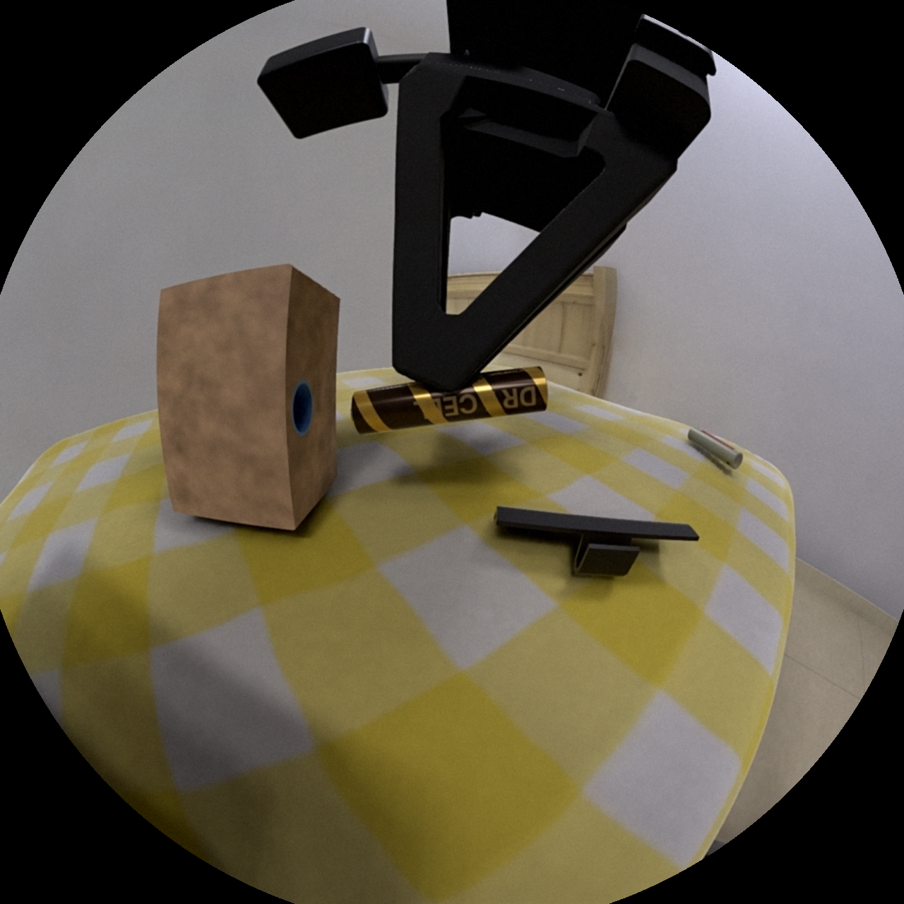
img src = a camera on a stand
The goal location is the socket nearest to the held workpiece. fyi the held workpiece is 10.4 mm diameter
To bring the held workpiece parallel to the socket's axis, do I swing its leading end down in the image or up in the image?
up
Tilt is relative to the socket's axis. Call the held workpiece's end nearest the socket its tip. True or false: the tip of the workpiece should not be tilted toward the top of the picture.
False
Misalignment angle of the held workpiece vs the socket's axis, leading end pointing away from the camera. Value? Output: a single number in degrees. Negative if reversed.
6
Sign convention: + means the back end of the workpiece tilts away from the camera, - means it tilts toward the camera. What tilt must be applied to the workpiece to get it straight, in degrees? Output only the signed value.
+6
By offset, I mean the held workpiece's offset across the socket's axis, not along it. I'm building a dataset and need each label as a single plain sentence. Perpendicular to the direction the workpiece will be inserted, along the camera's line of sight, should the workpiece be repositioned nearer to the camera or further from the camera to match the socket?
It should be repositioned nearer to the camera.
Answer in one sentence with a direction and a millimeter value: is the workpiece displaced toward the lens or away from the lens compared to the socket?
It is displaced 1.0 mm away from the lens.
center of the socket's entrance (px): (303,408)
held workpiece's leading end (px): (353,414)
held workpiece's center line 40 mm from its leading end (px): (524,390)
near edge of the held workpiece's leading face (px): (345,414)
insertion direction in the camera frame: [-1.00, -0.05, -0.06]
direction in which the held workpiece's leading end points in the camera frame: [-0.99, 0.13, 0.06]
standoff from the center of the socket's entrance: 1.26 cm
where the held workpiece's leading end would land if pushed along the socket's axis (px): (304,413)
